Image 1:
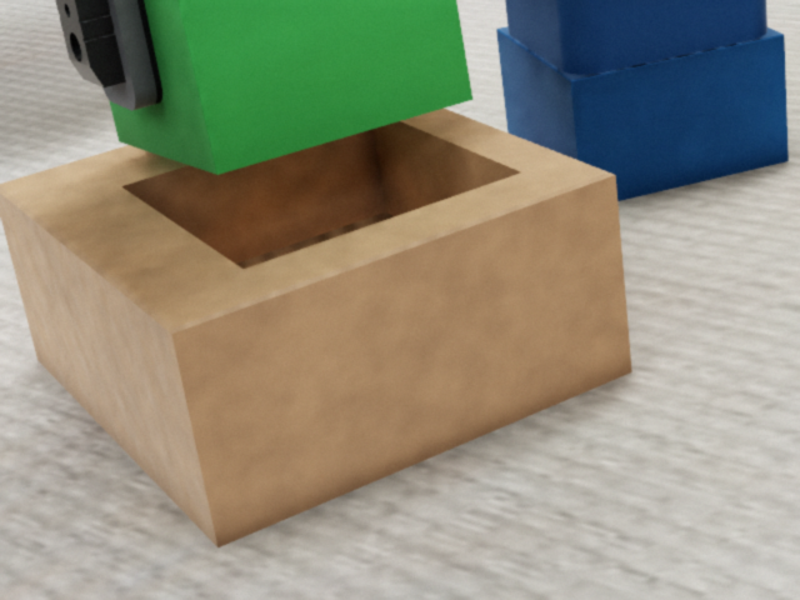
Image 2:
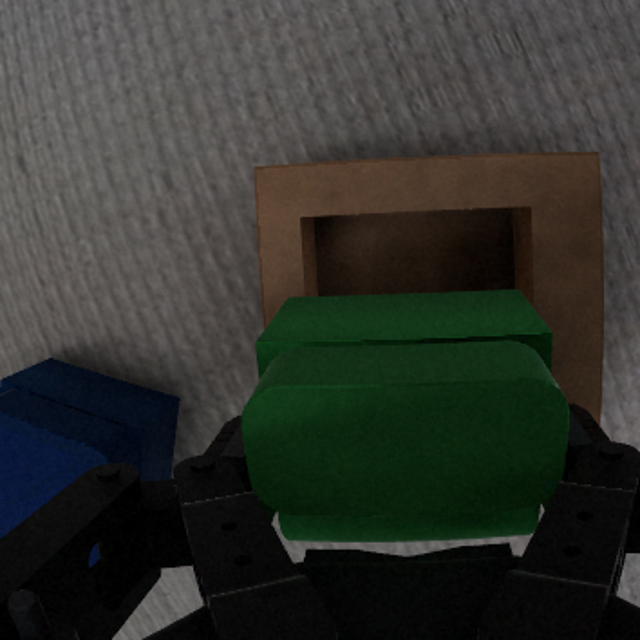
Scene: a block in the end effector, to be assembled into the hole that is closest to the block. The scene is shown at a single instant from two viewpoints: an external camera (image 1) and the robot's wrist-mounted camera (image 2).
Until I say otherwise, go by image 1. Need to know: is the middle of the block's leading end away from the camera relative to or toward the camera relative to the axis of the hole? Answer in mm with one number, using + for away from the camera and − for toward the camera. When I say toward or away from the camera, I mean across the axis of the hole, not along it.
20.0
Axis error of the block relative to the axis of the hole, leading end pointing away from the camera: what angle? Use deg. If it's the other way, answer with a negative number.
-7
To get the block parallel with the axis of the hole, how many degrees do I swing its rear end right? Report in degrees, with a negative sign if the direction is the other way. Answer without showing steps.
2
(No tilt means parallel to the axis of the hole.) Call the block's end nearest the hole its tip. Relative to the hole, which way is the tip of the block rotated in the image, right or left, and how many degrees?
Right, 2 degrees
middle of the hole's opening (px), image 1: (314, 179)
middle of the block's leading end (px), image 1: (289, 121)
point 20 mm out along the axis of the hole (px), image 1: (299, 93)
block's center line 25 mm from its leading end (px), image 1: (267, 14)
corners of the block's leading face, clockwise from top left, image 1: (118, 141), (347, 77), (473, 99), (217, 174)
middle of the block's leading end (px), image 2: (406, 400)
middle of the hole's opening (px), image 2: (421, 326)
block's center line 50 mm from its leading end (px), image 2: (407, 502)
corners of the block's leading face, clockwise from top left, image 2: (287, 297), (519, 289), (511, 486), (307, 492)
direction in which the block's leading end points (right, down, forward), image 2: [0.05, -0.19, 0.98]
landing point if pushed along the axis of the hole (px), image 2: (406, 392)
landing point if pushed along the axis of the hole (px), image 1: (294, 153)
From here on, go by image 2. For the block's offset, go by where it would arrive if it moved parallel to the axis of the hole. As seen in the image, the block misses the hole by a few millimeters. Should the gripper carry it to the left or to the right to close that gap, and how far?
To the right, 4.2 mm
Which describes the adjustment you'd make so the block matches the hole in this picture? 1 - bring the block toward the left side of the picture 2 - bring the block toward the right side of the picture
2
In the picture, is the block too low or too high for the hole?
It's too low in the picture.
